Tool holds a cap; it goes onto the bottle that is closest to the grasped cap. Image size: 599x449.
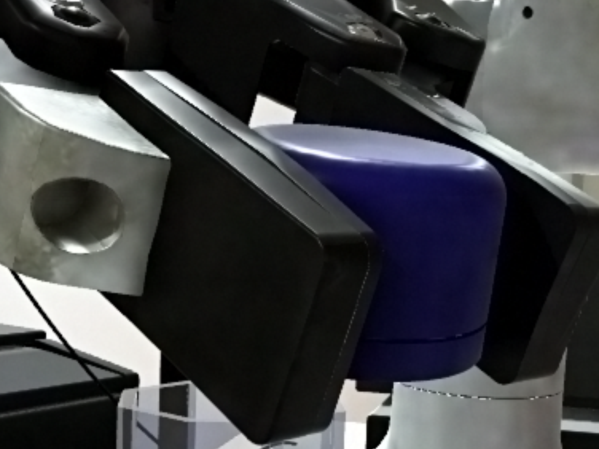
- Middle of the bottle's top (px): [232, 399]
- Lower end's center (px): [344, 336]
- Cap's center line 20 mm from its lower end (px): [369, 149]
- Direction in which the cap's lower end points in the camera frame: [-0.14, 0.95, 0.29]
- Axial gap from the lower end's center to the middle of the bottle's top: 0.0063 m
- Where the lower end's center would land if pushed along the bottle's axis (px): [342, 394]
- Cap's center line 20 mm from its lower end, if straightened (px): [354, 146]

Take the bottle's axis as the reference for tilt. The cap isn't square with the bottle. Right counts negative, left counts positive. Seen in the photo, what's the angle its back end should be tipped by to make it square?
4°

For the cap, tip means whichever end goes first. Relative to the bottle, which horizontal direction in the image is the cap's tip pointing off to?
Left

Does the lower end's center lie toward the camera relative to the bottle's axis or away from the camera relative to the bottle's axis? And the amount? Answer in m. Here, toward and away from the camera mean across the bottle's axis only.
Away, 0.0054 m

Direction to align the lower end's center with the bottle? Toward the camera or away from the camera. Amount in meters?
Toward, 0.0054 m

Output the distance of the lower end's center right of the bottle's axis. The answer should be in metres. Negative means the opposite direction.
+0.0113

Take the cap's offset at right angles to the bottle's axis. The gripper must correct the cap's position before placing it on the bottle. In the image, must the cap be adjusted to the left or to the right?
To the left

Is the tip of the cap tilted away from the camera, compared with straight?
Yes
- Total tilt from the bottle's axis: 10°
